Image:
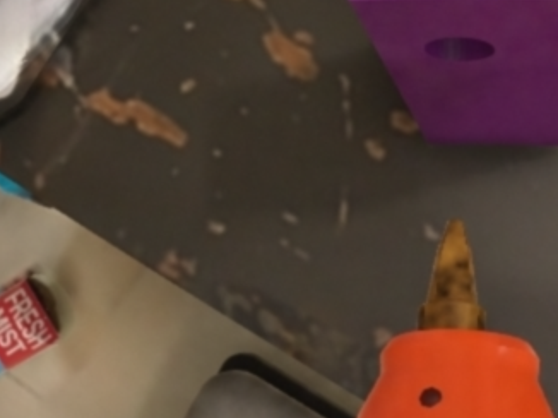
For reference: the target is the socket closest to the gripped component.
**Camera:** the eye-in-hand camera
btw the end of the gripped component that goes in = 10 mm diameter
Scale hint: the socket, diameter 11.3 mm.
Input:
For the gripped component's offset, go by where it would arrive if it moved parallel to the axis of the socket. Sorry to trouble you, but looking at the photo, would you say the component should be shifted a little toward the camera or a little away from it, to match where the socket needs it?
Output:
away

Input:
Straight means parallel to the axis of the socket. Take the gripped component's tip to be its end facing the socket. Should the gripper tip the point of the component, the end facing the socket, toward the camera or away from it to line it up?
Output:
Toward the camera

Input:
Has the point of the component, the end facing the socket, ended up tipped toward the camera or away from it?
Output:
Away from it
